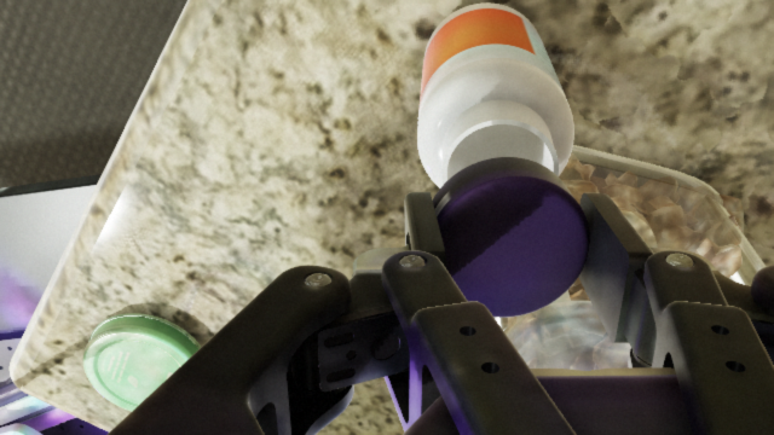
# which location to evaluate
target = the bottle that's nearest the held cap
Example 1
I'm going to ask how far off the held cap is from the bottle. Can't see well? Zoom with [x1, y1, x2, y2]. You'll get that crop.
[340, 40, 600, 300]
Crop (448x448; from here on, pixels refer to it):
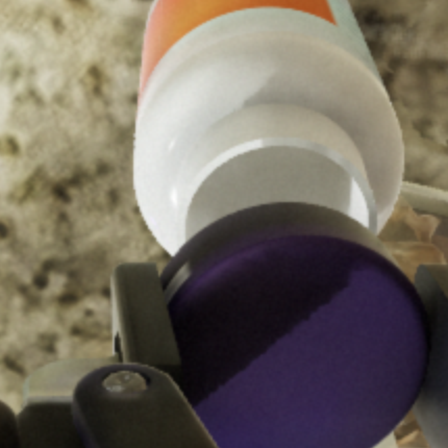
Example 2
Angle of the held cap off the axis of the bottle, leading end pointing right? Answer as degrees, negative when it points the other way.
-8
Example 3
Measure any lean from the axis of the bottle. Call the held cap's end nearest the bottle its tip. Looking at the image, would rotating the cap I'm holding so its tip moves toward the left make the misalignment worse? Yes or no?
Yes
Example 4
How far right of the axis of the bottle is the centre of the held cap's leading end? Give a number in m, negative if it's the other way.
-0.0021
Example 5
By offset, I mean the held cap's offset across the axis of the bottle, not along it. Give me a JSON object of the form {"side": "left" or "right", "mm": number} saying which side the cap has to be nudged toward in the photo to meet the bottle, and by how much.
{"side": "right", "mm": 2.1}
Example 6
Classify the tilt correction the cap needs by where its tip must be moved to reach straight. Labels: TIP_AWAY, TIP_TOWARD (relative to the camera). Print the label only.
TIP_TOWARD
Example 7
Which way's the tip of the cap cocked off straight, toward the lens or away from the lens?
Away
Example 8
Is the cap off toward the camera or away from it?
away
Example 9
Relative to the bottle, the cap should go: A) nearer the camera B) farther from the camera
A
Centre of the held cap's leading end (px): (274, 320)
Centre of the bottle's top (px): (275, 229)
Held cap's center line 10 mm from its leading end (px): (288, 353)
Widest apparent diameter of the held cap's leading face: 262 px
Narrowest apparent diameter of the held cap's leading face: 223 px
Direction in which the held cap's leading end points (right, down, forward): [-0.05, -0.46, 0.89]
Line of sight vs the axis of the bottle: 28°
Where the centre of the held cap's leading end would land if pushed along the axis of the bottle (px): (265, 245)
